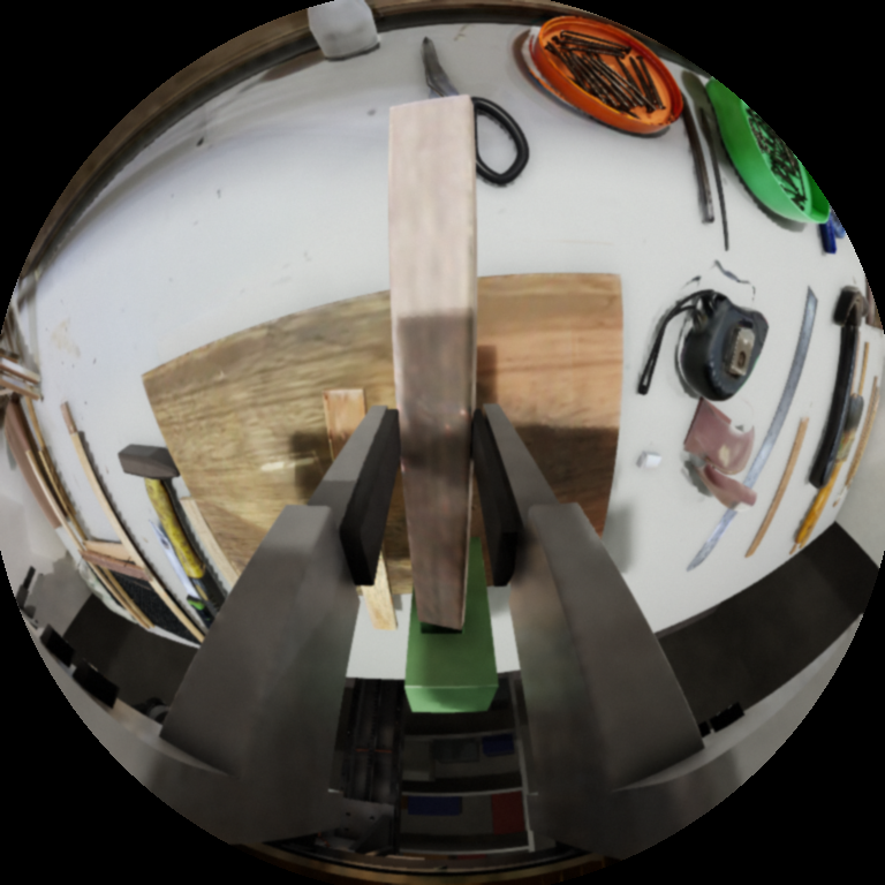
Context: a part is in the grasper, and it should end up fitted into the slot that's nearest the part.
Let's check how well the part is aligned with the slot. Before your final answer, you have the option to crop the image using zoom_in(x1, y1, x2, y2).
zoom_in(380, 490, 540, 650)
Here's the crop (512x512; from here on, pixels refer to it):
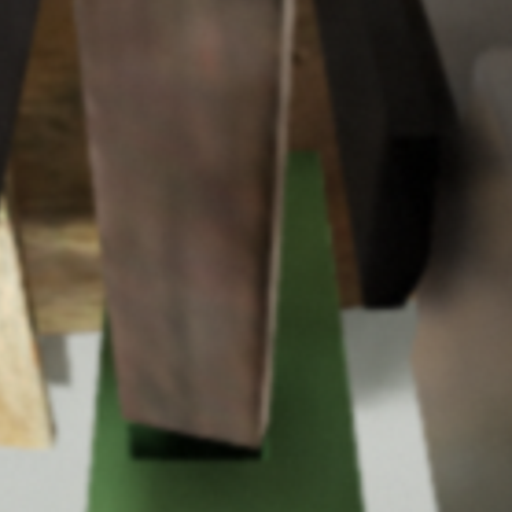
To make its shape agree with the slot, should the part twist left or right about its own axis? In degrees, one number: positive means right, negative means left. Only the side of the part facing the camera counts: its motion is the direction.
+15
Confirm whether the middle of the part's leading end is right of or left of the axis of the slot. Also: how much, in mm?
0 mm
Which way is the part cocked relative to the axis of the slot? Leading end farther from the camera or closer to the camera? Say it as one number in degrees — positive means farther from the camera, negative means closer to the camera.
0
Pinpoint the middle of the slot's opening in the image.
[196, 442]
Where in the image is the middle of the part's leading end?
[194, 419]
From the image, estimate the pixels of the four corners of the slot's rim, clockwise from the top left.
[127, 423], [266, 423], [268, 459], [125, 459]
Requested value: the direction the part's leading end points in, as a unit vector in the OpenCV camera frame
[0.01, 0.90, 0.45]
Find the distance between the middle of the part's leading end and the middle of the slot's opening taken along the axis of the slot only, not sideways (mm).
9 mm
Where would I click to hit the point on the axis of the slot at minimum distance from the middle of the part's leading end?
[196, 409]
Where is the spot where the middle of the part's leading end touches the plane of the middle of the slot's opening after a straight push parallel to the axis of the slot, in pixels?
[194, 451]
